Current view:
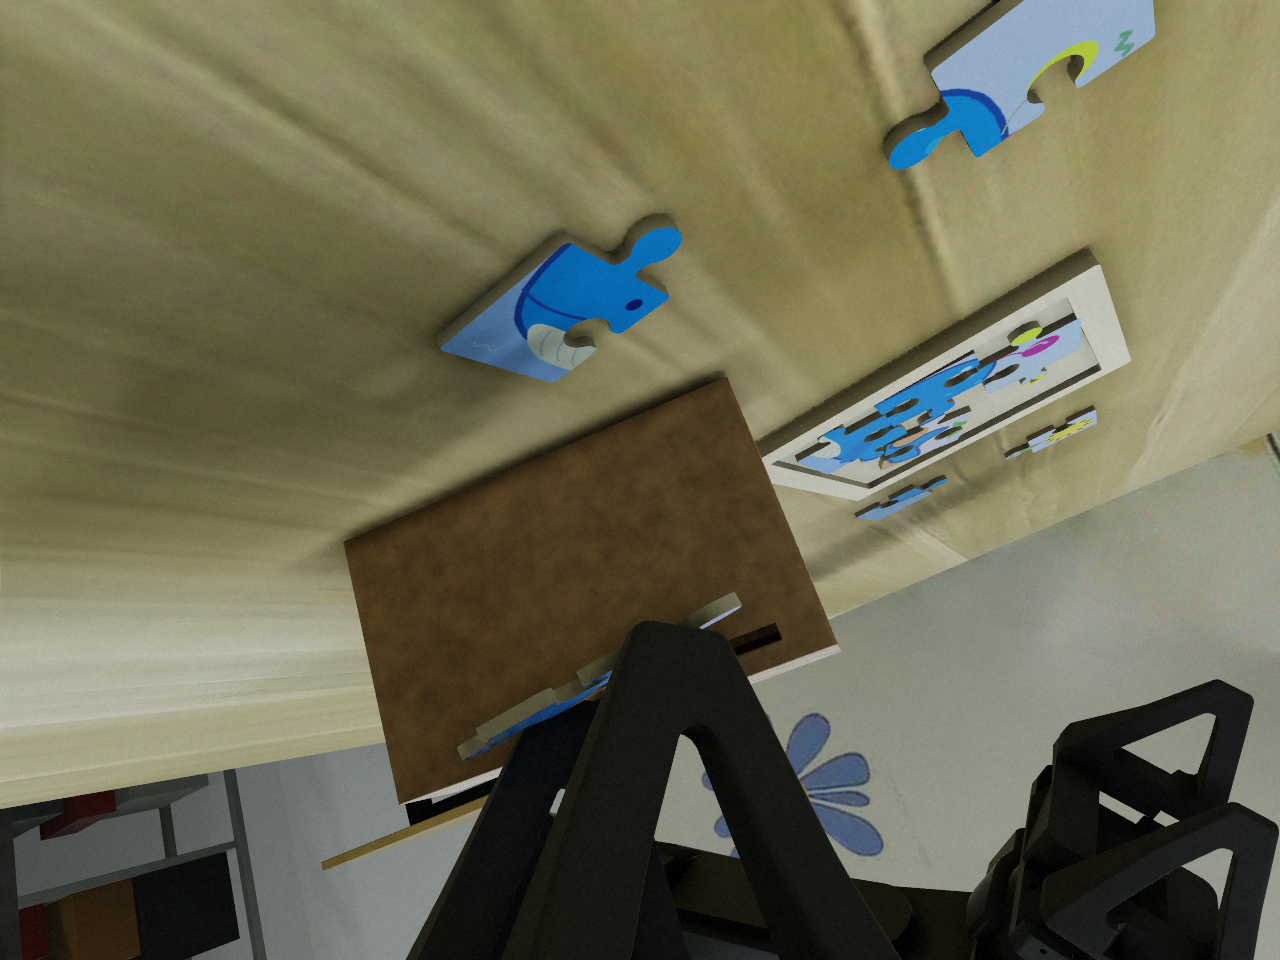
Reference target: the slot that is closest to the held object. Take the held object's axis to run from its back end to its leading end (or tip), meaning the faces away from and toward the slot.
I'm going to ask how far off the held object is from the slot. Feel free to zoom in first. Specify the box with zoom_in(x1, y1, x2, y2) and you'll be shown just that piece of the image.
zoom_in(430, 430, 860, 860)
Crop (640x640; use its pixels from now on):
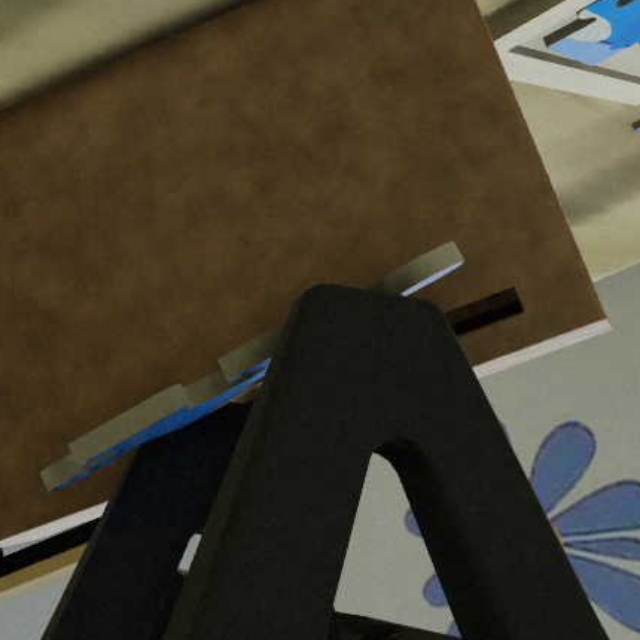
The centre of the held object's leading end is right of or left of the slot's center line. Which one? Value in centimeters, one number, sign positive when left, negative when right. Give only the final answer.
-0.06
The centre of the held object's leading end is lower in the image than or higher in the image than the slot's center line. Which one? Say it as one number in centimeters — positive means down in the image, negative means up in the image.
0.00
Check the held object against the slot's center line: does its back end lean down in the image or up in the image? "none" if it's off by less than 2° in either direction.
down
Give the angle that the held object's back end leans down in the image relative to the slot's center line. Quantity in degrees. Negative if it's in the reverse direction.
+6
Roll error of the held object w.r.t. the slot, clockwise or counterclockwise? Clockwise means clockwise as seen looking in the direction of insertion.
counterclockwise
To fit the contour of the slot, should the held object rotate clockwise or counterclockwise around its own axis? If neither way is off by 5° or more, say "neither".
clockwise
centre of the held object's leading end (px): (287, 358)
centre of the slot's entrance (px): (342, 365)
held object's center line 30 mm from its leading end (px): (198, 384)
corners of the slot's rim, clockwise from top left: (170, 415), (514, 286), (524, 311), (177, 440)
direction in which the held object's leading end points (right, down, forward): [0.27, 0.14, 0.95]
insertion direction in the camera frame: [0.26, 0.25, 0.93]
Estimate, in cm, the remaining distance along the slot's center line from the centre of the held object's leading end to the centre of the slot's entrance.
Can't tell exactly when looking along the axis: about 2.20 to 4.00 cm. A look from the side would help.
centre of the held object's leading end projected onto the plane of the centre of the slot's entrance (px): (346, 365)
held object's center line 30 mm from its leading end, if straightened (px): (200, 348)
